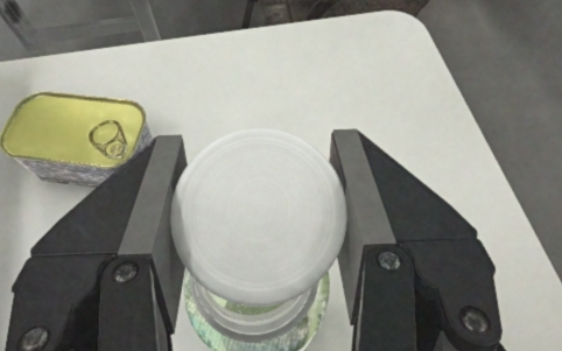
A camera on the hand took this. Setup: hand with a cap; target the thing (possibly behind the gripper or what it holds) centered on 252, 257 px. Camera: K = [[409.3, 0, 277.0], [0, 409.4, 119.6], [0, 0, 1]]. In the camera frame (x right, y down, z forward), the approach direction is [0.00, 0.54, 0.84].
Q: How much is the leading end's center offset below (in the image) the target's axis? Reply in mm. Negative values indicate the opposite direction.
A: -2.2
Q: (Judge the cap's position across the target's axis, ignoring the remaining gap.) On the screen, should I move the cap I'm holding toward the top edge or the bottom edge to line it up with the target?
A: bottom
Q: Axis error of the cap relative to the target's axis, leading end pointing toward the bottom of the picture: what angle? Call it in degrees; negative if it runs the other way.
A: -9.5
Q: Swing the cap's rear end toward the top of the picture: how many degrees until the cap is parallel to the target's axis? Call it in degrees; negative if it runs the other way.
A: 9.5
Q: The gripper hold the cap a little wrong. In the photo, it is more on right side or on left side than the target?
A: Right side
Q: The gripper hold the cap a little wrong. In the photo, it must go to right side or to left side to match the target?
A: Left side
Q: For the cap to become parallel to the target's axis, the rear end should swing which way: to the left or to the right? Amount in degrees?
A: Left, 0.6°
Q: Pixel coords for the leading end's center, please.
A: (260, 217)
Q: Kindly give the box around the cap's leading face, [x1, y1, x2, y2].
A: [179, 141, 341, 306]
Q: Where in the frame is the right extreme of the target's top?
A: (311, 257)
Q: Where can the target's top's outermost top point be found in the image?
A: (254, 201)
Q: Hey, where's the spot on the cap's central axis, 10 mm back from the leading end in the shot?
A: (259, 210)
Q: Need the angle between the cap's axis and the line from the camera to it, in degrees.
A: 9.6°
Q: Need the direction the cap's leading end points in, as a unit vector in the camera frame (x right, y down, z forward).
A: [-0.02, 0.39, 0.92]
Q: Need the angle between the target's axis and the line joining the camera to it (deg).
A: 14.3°
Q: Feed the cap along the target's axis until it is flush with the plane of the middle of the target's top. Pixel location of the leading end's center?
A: (263, 249)
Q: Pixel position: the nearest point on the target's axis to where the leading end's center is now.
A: (247, 226)
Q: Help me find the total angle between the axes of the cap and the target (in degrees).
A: 9.5°
